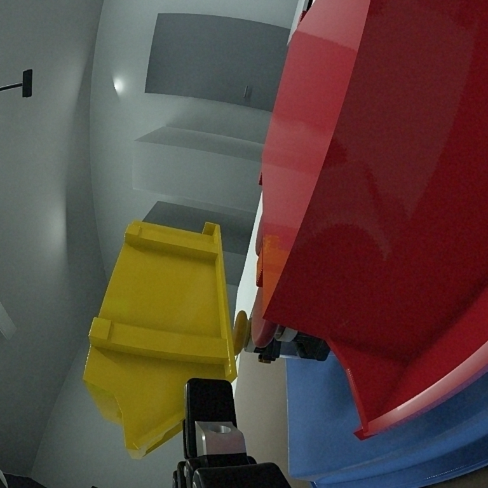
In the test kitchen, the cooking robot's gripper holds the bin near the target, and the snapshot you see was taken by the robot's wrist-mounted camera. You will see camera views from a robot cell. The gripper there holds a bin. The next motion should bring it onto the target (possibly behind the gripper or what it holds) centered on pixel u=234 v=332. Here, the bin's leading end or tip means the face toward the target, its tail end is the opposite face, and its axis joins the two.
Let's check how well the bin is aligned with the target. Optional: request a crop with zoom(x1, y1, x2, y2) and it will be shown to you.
zoom(40, 218, 310, 488)
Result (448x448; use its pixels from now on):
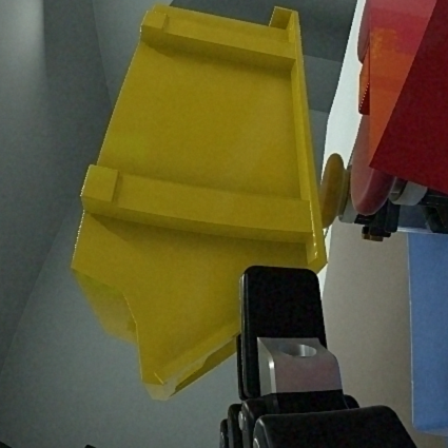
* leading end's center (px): (275, 177)
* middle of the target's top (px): (322, 189)
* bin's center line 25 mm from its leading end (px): (226, 170)
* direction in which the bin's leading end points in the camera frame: [0.93, 0.20, 0.31]
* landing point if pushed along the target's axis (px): (323, 185)

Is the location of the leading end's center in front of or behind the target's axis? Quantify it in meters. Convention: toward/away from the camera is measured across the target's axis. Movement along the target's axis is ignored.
Hard to tell from this view: probably between 0.0190 m in front and 0.0030 m behind. I'd look again from closer, or from another side.

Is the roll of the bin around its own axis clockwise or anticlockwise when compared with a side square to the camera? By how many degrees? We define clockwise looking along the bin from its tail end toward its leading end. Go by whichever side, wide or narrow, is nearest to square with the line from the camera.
35.3° anticlockwise

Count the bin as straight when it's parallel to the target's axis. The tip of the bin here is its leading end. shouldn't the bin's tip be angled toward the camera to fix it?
yes

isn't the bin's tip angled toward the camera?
no

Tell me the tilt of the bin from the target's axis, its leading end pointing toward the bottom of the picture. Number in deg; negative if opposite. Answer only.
-4.3

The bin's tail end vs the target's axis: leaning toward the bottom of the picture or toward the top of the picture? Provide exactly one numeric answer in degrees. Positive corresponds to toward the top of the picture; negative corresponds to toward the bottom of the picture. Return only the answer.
-4.3
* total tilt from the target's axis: 14.0°
